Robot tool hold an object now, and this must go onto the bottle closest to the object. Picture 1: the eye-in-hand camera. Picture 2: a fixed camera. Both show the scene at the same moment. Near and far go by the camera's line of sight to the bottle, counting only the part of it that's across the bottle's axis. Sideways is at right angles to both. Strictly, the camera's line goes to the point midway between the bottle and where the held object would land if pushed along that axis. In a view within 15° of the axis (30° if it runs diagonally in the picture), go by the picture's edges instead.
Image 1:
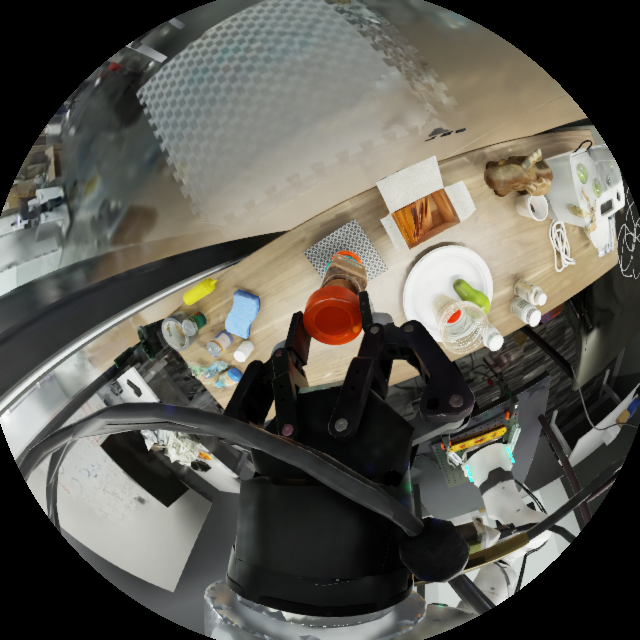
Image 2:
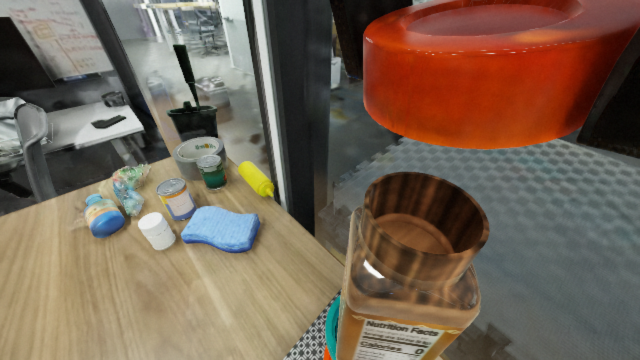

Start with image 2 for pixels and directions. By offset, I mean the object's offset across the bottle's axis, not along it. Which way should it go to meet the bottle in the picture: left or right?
Right
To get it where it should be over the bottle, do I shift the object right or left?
right
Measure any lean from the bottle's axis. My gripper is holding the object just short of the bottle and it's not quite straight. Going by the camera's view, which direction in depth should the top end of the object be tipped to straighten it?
Away from the camera
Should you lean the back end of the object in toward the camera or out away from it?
away
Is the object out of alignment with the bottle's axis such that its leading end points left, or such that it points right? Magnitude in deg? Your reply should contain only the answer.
6° right
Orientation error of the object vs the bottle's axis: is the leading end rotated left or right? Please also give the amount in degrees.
6° right
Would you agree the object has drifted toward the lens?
No
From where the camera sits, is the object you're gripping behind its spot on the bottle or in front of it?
Behind
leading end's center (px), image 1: [334, 311]
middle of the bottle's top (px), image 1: [340, 297]
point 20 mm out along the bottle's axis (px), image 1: [338, 304]
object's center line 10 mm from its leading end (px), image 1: [333, 318]
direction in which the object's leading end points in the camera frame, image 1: [0.12, -0.56, 0.82]
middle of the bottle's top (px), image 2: [423, 207]
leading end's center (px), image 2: [461, 91]
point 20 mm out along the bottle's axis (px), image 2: [444, 154]
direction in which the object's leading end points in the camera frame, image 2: [0.17, 0.72, 0.67]
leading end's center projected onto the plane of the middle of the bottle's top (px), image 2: [420, 202]
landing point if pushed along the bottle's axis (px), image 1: [337, 296]
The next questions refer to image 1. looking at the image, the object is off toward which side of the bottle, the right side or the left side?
the left side
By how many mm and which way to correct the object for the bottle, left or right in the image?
2.2 mm right
